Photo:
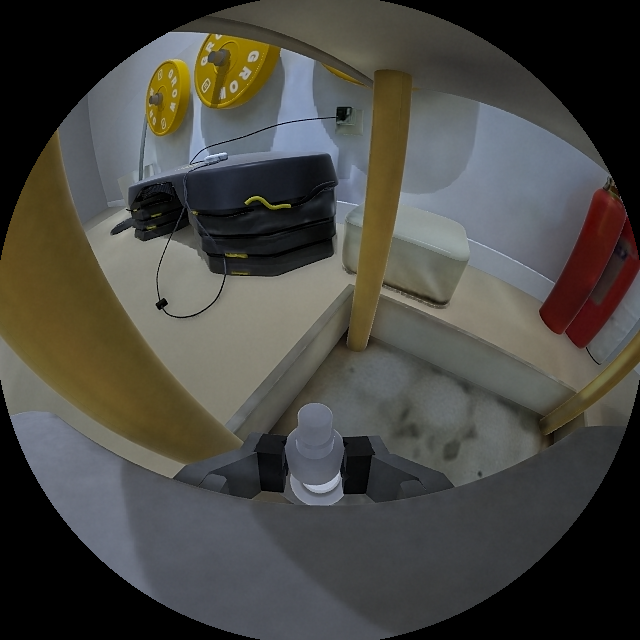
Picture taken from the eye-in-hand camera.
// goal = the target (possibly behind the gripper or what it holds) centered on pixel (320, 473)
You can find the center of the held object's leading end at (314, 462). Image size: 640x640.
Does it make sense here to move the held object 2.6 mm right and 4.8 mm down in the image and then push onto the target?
No. Tilt the held object's rear end 19° down in the image, pivoting on its leading end. Then make that move, and slide it straight on.
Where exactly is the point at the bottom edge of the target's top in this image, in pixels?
(320, 491)
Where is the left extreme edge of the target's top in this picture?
(301, 473)
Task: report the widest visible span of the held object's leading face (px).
53 px
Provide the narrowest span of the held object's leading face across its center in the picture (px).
44 px
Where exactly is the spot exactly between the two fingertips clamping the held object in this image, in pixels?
(314, 449)
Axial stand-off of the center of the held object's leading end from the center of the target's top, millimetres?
Can't tell exactly when looking along the axis: probably 0 to 10 mm. A side view would help.
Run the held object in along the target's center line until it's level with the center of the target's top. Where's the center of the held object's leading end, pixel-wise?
(314, 463)
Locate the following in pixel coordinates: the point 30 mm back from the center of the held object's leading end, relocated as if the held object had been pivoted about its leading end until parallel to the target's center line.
(313, 449)
